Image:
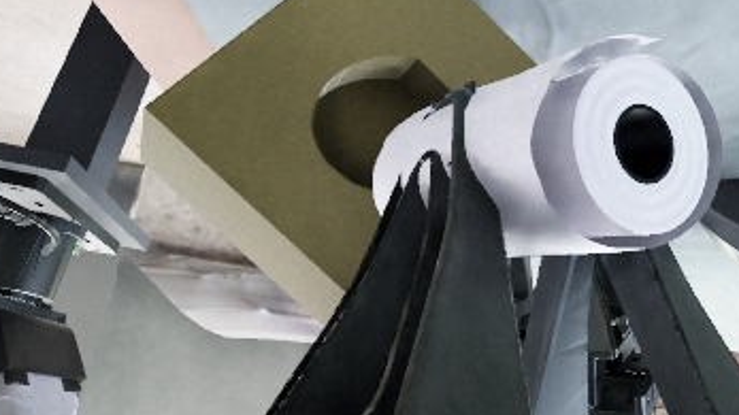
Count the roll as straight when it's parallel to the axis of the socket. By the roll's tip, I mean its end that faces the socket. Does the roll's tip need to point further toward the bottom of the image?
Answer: Yes

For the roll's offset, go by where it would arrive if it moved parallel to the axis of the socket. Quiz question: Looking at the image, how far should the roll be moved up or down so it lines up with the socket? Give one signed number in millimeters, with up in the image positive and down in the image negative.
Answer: +18.8 mm

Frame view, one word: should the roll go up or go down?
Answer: up

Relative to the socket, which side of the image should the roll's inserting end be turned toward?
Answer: Right

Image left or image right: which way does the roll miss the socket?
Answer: Image right

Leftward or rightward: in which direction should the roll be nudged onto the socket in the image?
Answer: Leftward
